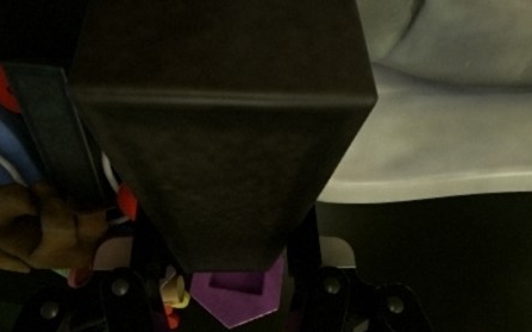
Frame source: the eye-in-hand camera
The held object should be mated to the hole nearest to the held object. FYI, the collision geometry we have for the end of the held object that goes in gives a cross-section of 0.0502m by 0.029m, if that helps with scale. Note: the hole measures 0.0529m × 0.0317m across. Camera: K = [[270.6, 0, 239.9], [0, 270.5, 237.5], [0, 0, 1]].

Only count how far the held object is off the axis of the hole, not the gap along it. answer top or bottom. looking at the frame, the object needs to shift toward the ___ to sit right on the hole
top

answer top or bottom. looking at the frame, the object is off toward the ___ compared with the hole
bottom

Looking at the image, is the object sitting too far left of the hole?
Yes

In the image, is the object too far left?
Yes

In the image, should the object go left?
No

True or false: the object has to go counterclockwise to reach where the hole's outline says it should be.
False.

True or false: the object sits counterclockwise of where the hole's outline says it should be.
True.
